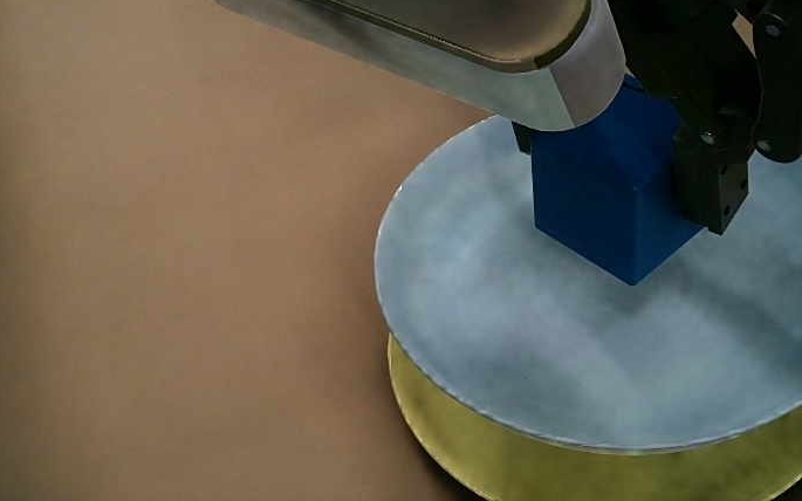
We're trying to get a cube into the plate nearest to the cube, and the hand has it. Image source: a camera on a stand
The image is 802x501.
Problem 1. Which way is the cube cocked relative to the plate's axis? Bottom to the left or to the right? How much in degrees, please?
0 deg

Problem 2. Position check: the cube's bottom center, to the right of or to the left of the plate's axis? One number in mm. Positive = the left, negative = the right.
-3.6

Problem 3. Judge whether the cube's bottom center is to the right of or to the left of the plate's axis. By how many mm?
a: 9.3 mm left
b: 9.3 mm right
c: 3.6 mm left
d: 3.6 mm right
d

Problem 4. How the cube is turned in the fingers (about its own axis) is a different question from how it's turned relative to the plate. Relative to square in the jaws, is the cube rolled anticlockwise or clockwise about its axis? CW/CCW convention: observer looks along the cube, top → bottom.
Clockwise

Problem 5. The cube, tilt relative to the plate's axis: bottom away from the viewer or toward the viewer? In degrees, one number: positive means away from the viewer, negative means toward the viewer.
-1

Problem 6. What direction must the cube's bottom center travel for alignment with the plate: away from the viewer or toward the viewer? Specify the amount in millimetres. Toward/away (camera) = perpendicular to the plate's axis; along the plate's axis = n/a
Toward, 8.2 mm

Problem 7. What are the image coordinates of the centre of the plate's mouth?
(614, 241)

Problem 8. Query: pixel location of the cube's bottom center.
(624, 223)

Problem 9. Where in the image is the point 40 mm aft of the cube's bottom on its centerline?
(625, 143)

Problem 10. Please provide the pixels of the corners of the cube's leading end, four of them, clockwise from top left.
(533, 228), (616, 164), (718, 218), (632, 290)

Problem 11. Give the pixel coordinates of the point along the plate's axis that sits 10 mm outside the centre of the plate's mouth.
(614, 222)

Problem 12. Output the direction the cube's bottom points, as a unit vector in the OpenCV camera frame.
[0.16, 0.72, 0.68]

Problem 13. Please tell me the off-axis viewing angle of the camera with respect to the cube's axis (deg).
46 deg

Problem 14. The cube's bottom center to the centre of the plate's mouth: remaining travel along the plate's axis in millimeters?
1.4 mm

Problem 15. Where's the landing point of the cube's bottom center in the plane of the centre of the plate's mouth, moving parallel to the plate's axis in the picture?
(624, 226)

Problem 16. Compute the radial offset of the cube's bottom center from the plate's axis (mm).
9.0 mm
